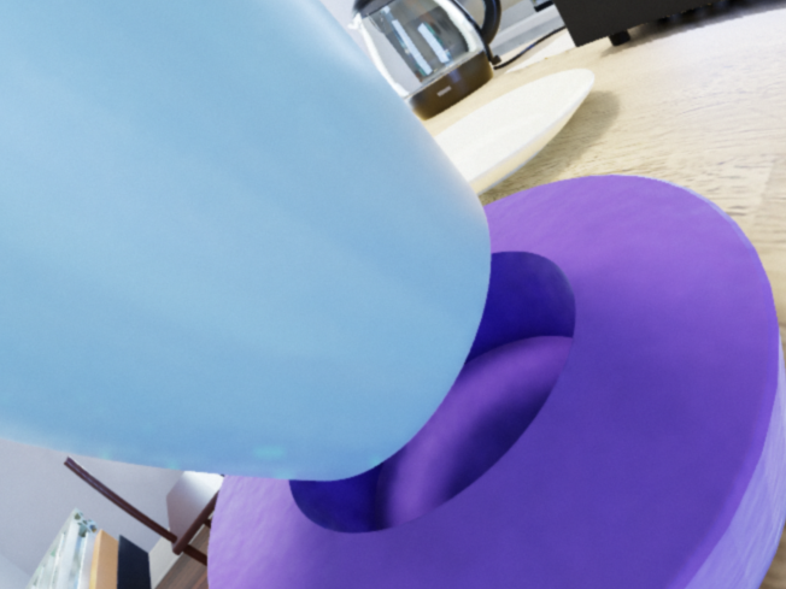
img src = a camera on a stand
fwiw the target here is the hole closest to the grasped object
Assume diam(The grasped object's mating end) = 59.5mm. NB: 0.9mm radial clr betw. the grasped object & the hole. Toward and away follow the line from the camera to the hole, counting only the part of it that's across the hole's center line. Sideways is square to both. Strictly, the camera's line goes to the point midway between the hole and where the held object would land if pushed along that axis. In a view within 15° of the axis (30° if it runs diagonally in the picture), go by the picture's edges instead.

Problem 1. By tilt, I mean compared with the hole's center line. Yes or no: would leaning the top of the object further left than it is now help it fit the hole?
no
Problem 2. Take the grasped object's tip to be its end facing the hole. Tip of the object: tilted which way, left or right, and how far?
17° to the right
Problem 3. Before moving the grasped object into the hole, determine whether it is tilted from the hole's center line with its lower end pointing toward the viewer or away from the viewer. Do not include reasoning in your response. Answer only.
Away
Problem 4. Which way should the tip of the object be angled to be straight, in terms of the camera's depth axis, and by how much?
Toward the camera, 14°
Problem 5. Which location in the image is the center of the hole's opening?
[411, 369]
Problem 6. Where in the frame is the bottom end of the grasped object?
[361, 315]
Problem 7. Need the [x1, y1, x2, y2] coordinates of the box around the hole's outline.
[288, 251, 575, 533]
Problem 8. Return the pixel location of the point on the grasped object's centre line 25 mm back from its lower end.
[225, 242]
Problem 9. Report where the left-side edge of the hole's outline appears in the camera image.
[289, 486]
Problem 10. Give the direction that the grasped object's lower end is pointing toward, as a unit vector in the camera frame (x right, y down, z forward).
[0.59, 0.39, 0.71]
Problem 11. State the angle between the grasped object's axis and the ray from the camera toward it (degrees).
58
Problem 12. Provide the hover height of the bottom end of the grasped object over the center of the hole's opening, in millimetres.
14
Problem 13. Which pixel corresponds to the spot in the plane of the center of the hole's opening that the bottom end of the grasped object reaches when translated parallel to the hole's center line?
[412, 369]
